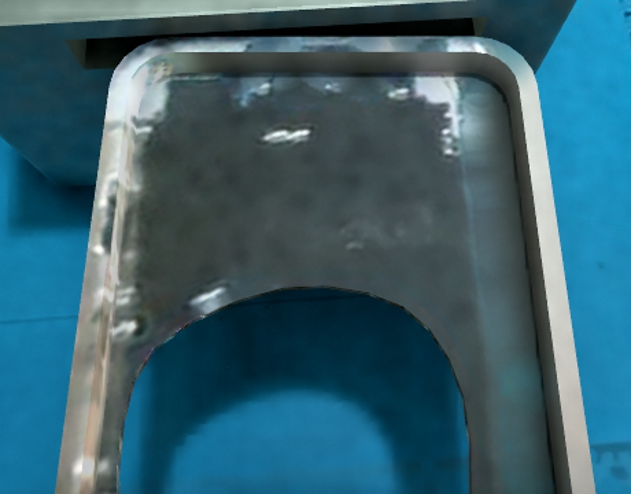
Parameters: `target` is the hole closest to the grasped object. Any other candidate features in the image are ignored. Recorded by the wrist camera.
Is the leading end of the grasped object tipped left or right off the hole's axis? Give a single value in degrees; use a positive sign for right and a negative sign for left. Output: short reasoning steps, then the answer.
Leading end at (324, 50)
50 mm back along its center line: (326, 295)
If it were straight, that would be at (343, 296)
The difference has a component of 17.3 px left
At about 5.82 px/mm, that's 17.3 / 5.82 = 3.0 mm
Its tail end leans asin(3.0 / 50) = 3° that way, so its leading end points right
Final answer: +3

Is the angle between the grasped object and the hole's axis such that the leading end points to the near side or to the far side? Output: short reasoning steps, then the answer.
If it were straight, the grasped object would be seen about 54° from end-on
It's seen about 52° from end-on
Its tail end leans 54 - 52 = 2° to the near side, so its leading end points to the far side
Final answer: Far side

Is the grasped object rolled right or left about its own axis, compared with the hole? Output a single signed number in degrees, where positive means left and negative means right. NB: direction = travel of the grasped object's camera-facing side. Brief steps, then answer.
Across its leading end, its midline runs from (152, 50) to (495, 49)
Matched to the hole, that would run from (152, 51) to (495, 48)
So it's rolled about 0°
Final answer: 0

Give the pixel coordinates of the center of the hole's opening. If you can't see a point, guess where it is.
(280, 43)

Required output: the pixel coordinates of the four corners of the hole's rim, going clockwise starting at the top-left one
(63, 40), (488, 16), (477, 47), (84, 69)

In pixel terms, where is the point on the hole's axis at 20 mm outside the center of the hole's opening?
(285, 134)

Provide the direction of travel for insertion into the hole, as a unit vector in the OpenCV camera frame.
[-0.07, -0.95, 0.30]

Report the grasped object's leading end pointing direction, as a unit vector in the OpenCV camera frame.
[-0.01, -0.94, 0.33]

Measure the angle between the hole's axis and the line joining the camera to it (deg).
54

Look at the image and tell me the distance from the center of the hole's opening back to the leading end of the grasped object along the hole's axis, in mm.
2.0

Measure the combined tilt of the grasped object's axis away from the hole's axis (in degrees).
4
